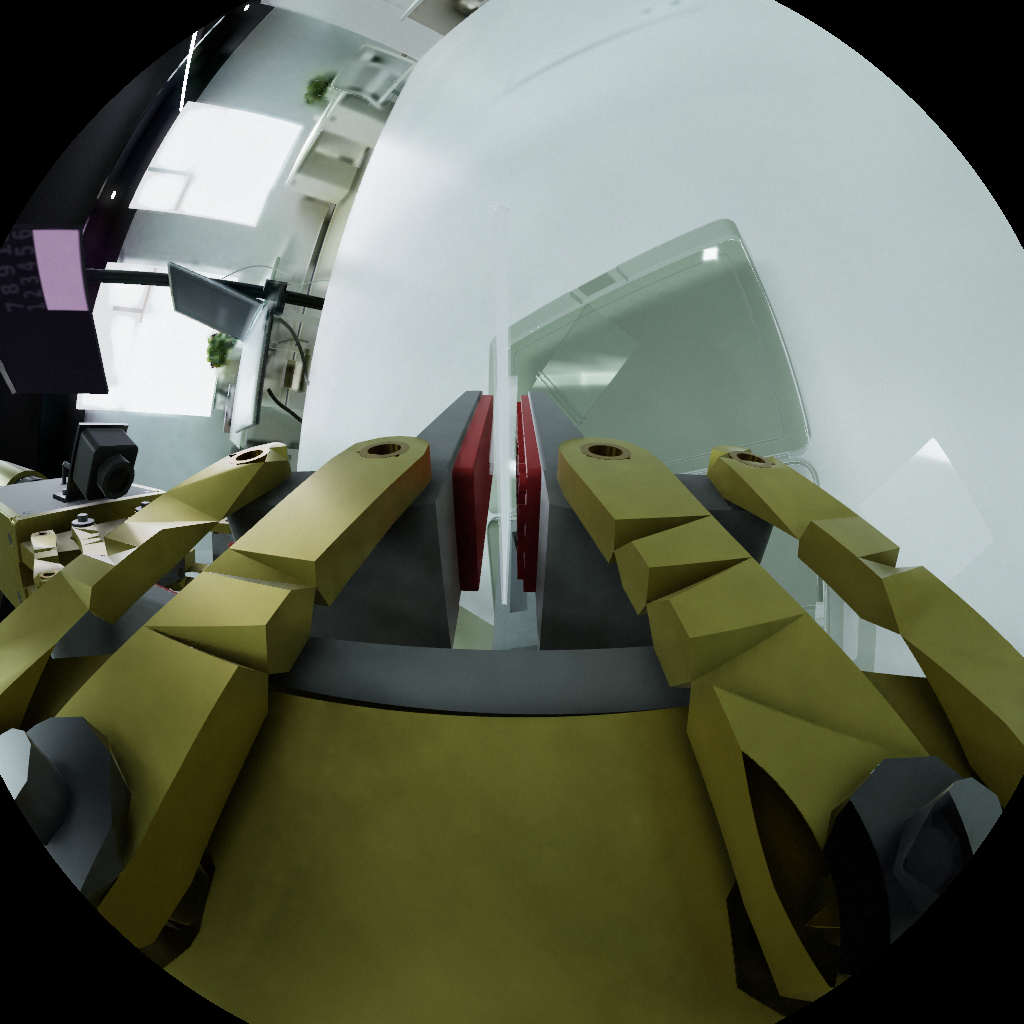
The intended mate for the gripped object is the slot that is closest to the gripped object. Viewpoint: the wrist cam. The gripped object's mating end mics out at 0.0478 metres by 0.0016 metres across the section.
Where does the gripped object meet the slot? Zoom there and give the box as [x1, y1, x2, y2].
[200, 140, 780, 720]
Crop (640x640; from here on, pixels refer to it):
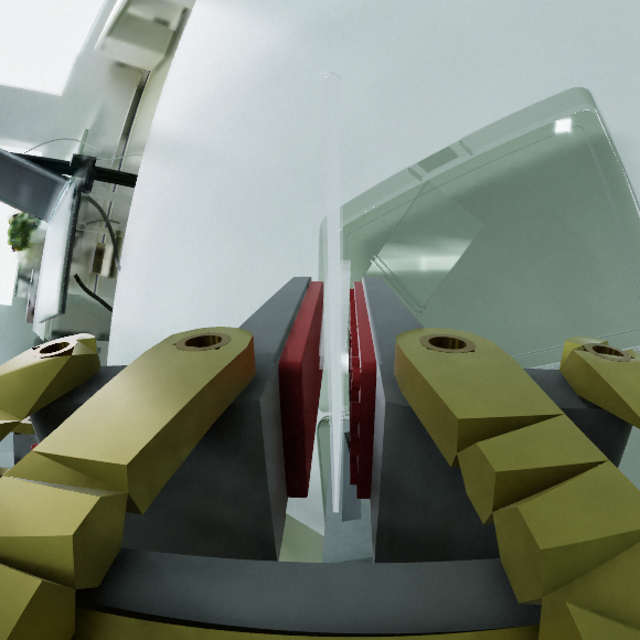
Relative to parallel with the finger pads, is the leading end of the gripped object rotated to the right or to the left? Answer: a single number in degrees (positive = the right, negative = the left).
0.7
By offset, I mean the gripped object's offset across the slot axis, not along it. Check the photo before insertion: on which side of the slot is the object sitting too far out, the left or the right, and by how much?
The left, 2.8 mm
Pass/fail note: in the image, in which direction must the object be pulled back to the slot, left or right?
Right
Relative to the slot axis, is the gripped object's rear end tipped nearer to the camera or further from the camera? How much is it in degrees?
16.6 deg nearer
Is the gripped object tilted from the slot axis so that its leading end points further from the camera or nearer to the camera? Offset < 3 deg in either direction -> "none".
further
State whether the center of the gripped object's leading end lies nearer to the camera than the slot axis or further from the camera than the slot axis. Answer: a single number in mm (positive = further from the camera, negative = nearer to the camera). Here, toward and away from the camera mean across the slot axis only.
-2.3
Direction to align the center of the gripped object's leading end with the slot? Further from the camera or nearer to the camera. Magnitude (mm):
2.3 mm further
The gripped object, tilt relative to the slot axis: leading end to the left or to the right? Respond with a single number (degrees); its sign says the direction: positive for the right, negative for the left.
-9.1
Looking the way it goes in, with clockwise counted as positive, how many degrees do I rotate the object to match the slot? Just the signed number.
-2.7
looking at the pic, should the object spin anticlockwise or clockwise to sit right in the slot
anticlockwise
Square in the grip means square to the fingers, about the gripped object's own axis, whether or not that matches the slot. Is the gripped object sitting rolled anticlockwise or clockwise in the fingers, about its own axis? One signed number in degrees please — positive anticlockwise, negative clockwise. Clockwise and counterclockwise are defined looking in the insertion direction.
-1.5
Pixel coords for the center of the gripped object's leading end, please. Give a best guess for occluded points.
[339, 454]
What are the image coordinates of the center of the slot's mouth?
[351, 469]
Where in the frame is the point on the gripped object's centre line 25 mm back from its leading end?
[338, 397]
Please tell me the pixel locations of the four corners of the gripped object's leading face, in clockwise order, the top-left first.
[339, 405], [343, 405], [338, 514], [333, 514]
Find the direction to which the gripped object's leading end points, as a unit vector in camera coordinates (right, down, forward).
[0.00, 0.73, 0.68]
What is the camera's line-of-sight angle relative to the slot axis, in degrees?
55.1
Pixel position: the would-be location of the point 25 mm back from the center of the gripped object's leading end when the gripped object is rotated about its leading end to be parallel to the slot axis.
[321, 387]
